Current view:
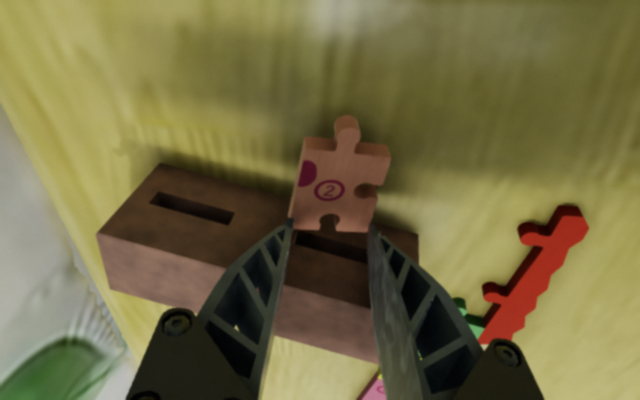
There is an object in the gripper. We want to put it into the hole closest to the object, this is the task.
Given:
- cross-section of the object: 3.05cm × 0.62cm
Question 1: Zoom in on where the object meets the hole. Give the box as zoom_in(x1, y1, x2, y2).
zoom_in(170, 60, 430, 320)
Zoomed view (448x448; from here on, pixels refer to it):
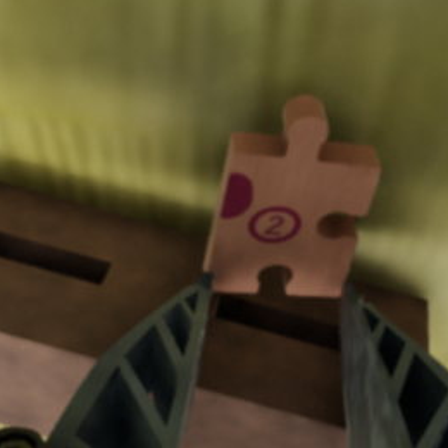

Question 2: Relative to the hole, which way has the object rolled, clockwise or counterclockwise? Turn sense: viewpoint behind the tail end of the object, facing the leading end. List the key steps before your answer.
Across its leading end, its midline runs from (202, 279) to (337, 286)
Matched to the hole, that would run from (205, 264) to (337, 302)
So it's rolled about 17° counterclockwise
Answer: Counterclockwise

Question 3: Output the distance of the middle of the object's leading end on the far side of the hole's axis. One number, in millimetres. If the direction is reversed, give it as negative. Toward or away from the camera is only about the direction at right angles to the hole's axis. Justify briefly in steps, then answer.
Leading end at (271, 283), hole at (283, 323)
Gap along the axis ≈ 8.6 mm
Pushed straight in, it lands at (263, 309)
Its miss has a component of 6.9 px away from the camera
Scale that way ≈ 3.19 px/mm
Offset = 6.9 / 3.19 = 2.2 mm
Answer: 2.2

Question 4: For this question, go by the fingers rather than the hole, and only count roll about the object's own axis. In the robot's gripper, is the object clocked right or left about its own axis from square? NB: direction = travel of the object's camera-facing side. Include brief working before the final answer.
Across its leading end, its midline runs from (202, 279) to (337, 286)
Square in the fingers, that would run from (203, 272) to (338, 294)
So it's rolled about 8° right
Answer: Right

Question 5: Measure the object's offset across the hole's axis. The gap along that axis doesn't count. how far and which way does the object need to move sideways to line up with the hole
5.4 mm right

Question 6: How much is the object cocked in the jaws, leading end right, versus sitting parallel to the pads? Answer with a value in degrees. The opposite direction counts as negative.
-4

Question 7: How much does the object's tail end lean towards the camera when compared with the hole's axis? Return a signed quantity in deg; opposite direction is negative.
6

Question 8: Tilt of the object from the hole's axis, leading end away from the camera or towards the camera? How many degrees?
Away, 6 degrees

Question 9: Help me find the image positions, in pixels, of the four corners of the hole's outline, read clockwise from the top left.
(219, 292), (353, 330), (350, 354), (212, 316)

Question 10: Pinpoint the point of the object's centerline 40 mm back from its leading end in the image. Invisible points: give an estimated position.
(317, 143)

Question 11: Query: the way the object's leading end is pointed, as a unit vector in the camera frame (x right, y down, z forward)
[-0.19, 0.67, 0.72]

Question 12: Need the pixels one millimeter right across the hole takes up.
4.4

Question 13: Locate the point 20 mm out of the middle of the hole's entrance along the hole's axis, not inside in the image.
(305, 260)

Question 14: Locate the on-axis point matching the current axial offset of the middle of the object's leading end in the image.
(292, 297)
